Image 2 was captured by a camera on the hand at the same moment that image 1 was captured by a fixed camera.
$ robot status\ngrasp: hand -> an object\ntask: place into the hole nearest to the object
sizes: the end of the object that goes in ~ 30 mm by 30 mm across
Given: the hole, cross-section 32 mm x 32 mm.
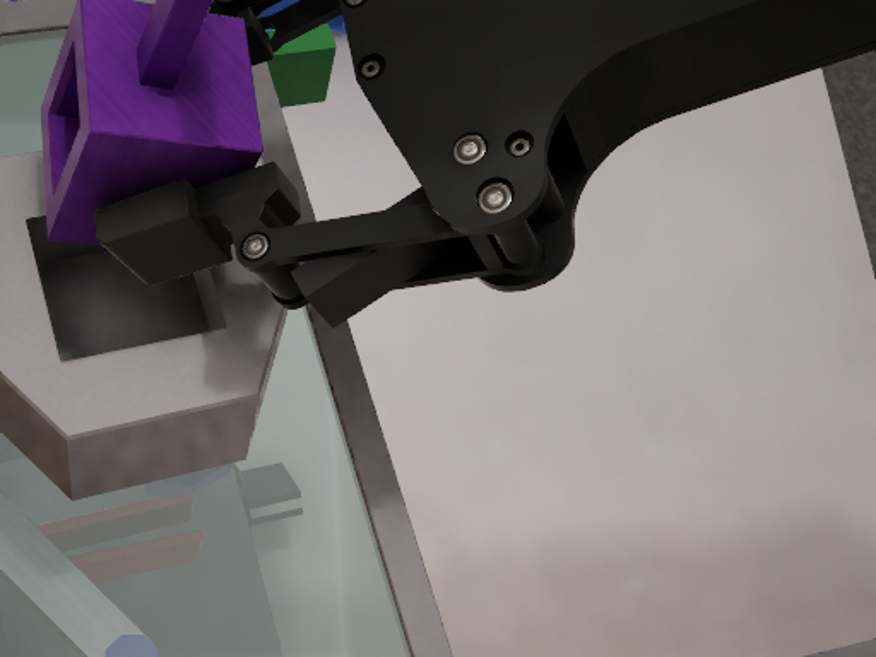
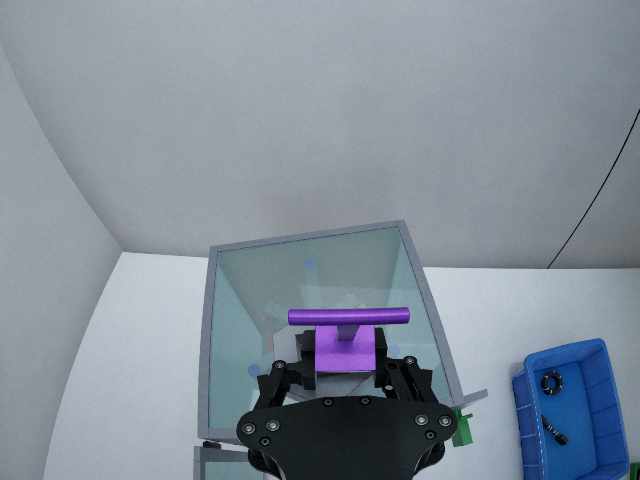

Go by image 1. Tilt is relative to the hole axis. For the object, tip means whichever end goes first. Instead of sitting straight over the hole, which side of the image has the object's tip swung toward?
Left
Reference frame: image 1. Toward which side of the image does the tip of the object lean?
Left
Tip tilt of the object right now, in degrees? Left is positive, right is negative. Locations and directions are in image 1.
+14°
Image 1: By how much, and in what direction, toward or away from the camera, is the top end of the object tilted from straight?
3° away from the camera
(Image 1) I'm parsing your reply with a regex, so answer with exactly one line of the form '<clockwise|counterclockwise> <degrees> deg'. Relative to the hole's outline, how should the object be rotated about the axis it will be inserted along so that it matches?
counterclockwise 9 deg
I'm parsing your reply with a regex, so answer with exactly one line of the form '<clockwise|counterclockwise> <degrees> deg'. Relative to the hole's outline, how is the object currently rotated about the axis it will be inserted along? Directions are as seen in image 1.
clockwise 9 deg
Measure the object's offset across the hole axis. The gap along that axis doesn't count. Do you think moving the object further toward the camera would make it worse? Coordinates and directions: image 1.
No
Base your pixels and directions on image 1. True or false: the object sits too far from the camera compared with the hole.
True
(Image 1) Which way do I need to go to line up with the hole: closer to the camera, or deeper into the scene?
Closer to the camera.
